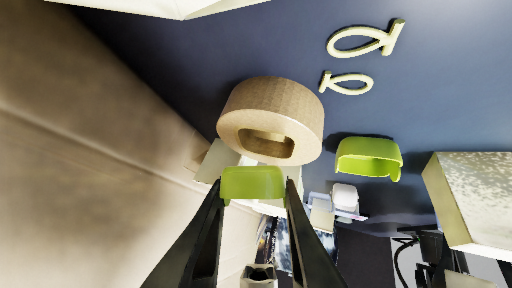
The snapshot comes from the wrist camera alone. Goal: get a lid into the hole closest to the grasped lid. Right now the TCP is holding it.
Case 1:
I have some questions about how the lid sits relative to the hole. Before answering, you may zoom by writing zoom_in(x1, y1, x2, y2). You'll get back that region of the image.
zoom_in(210, 100, 340, 230)
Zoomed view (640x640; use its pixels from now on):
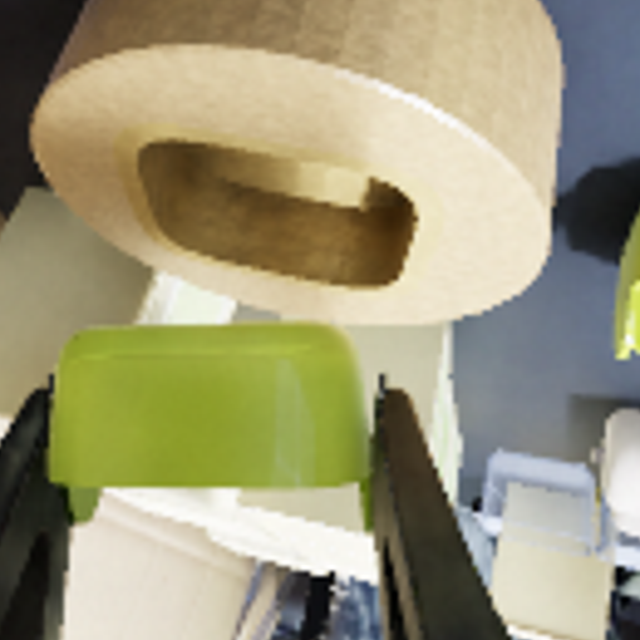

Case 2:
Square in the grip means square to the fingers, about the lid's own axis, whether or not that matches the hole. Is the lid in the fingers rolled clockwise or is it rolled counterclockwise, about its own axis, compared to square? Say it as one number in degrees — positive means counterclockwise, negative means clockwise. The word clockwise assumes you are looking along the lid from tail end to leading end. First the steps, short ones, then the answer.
Across its leading end, its midline runs from [96, 327] to [344, 319]
Square in the fingers, that would run from [91, 326] to [344, 320]
So it's rolled about 7° counterclockwise
Answer: +7

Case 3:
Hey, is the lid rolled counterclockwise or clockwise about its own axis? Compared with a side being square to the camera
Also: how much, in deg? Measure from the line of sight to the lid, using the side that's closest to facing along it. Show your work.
Across its leading end, its midline runs from [96, 327] to [344, 319]
Square to the camera, that would run from [89, 326] to [343, 320]
So it's rolled about 13° counterclockwise
Answer: 13° counterclockwise

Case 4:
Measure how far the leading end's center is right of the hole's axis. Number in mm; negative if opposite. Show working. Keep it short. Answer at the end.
Leading end at [216, 323], hole at [273, 223]
Gap along the axis ≈ 21.8 mm
Pushed straight in, it lands at [250, 206]
Its miss has a component of 26.6 px left
Scale that way ≈ 5.76 px/mm
Offset = 26.6 / 5.76 = 4.6 mm
Answer: -4.6

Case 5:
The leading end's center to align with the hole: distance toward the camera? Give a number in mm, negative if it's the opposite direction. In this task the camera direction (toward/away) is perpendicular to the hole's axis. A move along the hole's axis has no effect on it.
-3.6

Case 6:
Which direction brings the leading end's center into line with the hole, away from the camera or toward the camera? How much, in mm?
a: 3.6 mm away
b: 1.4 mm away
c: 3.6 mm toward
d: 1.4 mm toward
a

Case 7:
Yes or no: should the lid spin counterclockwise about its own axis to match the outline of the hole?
No

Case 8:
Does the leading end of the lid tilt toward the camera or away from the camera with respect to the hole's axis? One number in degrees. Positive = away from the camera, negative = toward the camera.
-17

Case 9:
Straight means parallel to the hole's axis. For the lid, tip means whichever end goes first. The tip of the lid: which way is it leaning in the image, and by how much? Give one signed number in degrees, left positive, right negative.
17°

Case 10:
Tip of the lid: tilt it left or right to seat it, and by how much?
Right by 17°
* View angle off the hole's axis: 63°
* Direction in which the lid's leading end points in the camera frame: [-0.02, -0.98, 0.17]
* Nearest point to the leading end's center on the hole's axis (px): [242, 338]
